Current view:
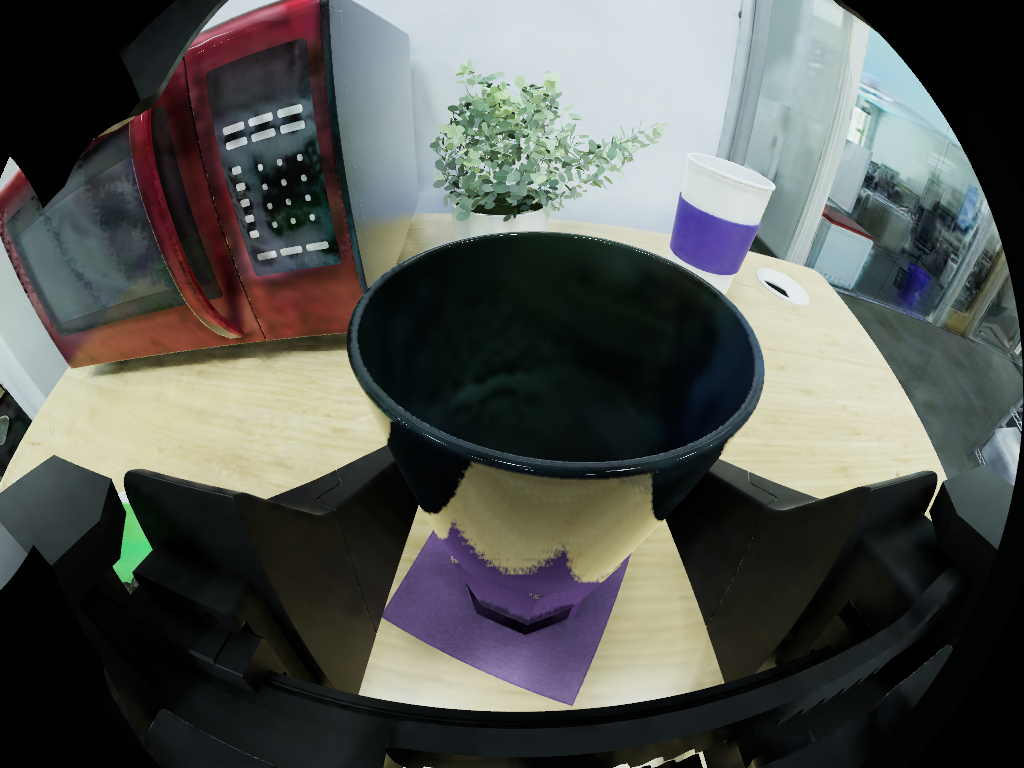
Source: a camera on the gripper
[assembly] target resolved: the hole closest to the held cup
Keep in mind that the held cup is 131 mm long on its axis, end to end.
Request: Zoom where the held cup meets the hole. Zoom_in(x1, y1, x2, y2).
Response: zoom_in(370, 220, 840, 690)
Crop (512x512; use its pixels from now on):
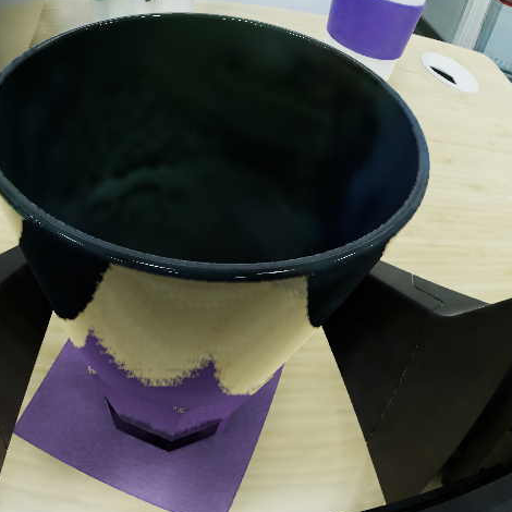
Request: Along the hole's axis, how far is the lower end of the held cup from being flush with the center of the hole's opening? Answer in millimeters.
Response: Hard to tell when looking along the axis: about 0 to 13 mm. A side view would help.
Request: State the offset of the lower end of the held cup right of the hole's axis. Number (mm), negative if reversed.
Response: +0.2
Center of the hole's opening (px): (171, 381)
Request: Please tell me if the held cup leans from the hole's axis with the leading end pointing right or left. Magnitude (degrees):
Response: Right, 0.5°
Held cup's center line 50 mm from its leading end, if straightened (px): (182, 338)
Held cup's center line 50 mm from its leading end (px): (180, 323)
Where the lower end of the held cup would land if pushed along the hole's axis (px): (171, 381)
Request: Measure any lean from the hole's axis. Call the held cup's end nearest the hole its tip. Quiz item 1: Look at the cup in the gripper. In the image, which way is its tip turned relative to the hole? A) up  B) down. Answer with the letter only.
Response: B
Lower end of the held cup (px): (172, 379)
